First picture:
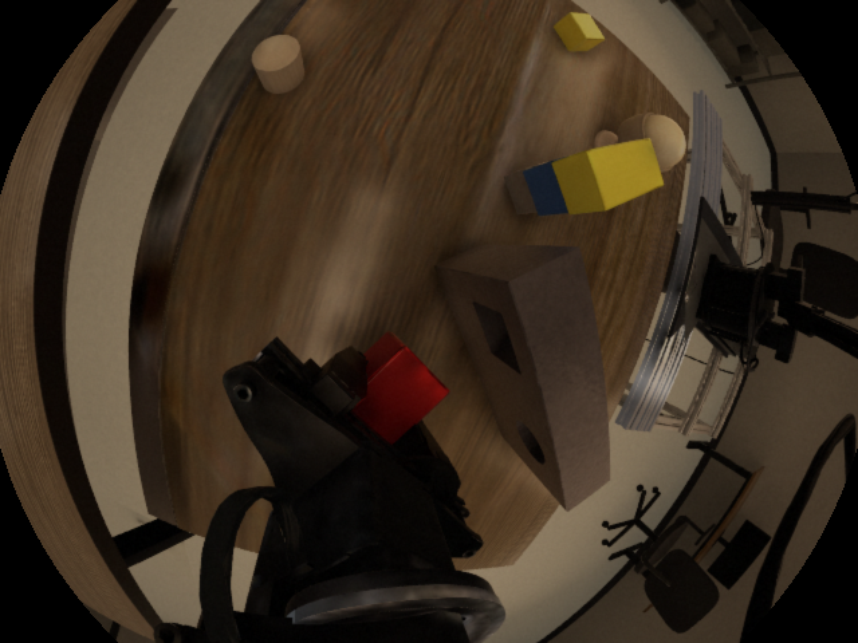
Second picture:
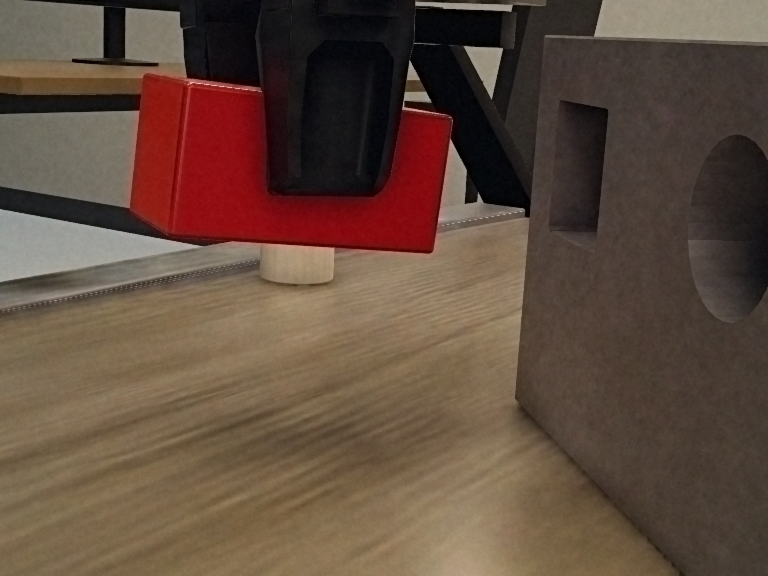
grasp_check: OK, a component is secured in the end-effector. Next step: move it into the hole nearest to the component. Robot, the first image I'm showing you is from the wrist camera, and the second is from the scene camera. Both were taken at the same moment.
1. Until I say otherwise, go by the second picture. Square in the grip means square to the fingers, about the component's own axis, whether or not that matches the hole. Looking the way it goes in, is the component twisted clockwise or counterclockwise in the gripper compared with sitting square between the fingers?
It's twisted clockwise in the gripper.
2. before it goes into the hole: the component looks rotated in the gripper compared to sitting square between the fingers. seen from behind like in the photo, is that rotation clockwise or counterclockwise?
clockwise
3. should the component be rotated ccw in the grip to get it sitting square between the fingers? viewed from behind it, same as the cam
yes
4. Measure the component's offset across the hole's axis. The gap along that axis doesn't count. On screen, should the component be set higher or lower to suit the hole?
higher
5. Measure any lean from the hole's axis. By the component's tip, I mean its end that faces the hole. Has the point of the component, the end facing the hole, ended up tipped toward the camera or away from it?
Away from it
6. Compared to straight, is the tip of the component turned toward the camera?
No
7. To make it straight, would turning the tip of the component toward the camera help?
Yes
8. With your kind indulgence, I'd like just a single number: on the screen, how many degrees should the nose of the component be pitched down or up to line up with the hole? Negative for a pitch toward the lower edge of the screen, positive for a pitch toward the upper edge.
+3°
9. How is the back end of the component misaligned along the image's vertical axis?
Tilted up
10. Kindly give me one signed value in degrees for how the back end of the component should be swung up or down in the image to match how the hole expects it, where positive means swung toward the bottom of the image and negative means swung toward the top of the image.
+3°
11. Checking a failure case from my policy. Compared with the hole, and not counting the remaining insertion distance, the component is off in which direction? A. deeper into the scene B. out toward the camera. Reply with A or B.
A
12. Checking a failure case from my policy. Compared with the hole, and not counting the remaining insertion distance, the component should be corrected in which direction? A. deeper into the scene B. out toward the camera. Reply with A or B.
B
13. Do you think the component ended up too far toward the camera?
No
